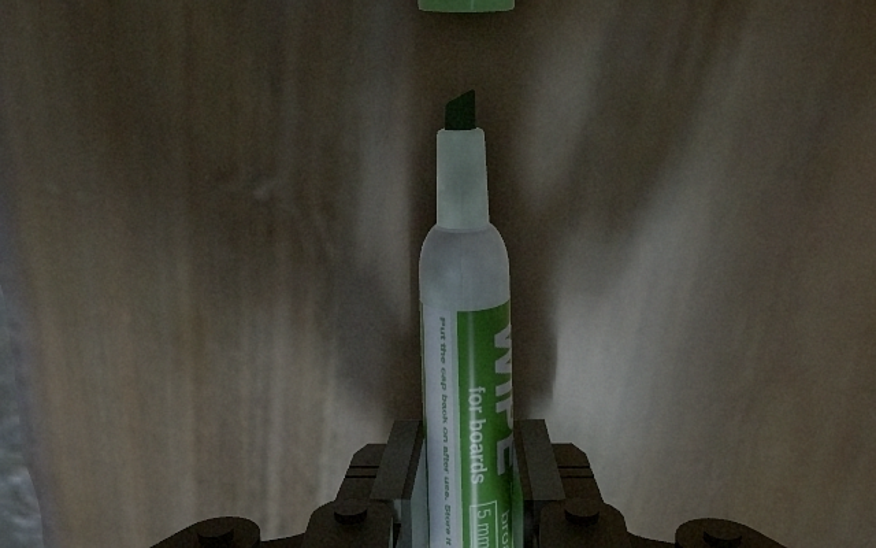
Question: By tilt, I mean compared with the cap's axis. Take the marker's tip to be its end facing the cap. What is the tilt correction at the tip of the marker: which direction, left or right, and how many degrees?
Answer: Right, 2°

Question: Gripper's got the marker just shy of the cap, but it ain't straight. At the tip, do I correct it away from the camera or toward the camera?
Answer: Toward

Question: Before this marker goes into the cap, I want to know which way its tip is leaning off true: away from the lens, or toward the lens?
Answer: Away from the lens
